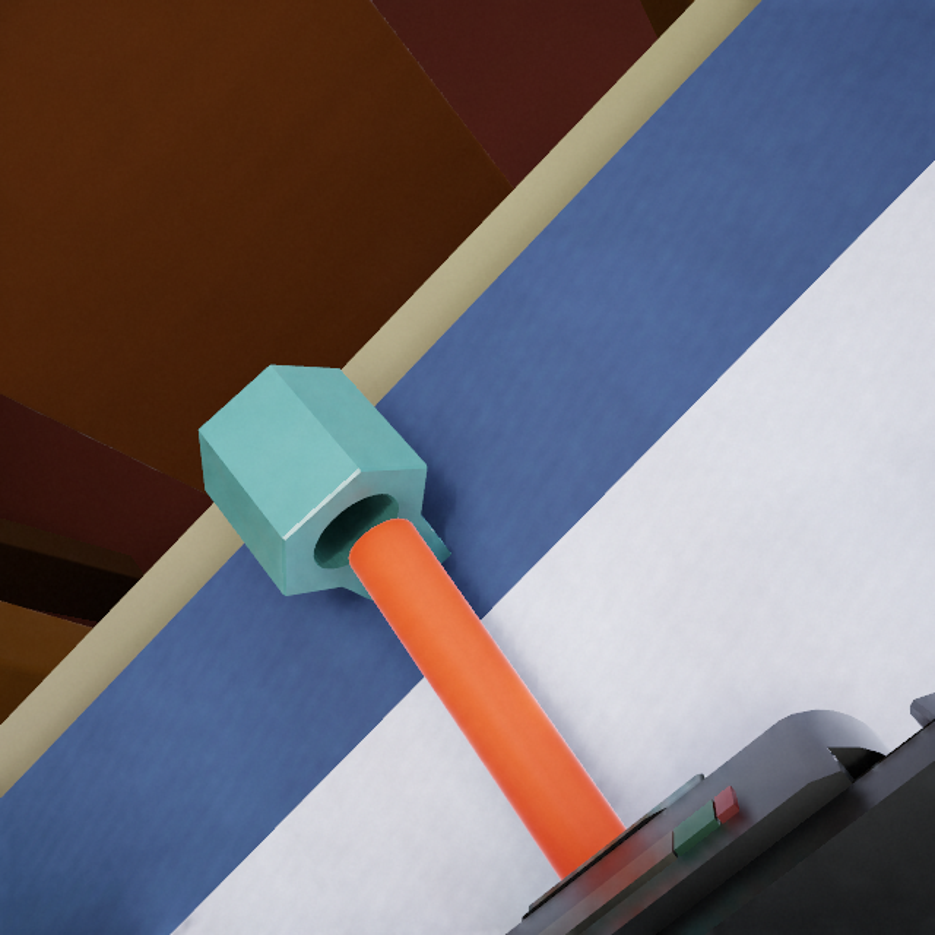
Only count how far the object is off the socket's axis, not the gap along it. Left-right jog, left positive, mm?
1.9 mm
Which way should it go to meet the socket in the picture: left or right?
Left
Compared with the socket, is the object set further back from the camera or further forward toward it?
Further back
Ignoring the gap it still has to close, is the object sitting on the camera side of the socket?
No
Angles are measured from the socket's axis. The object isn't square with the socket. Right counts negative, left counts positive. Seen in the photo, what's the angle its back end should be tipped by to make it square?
-4.8°
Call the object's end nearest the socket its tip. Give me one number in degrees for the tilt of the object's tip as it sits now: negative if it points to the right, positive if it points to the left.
-4.8°
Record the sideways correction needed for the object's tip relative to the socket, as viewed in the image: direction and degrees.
Left, 4.8°
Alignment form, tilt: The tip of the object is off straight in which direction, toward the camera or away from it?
The tip is off straight by 2.8° toward the camera.
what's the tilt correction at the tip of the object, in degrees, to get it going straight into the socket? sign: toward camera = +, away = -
-2.8°
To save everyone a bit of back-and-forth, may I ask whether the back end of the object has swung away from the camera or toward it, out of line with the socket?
Away
